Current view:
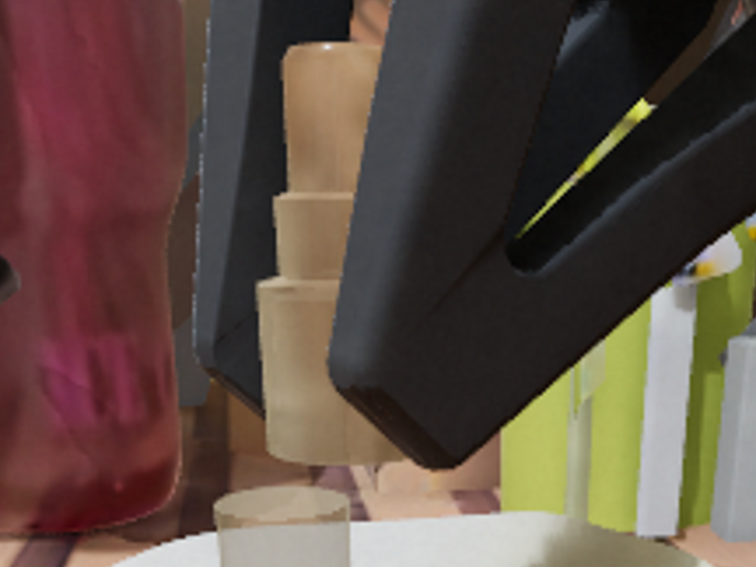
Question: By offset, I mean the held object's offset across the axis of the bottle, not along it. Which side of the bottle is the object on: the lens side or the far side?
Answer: the far side
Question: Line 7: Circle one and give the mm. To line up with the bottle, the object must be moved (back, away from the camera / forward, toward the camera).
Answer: Forward, toward the camera, 7.9 mm
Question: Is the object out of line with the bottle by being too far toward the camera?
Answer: No
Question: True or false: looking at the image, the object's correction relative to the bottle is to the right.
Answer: False
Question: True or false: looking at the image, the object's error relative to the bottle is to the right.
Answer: True
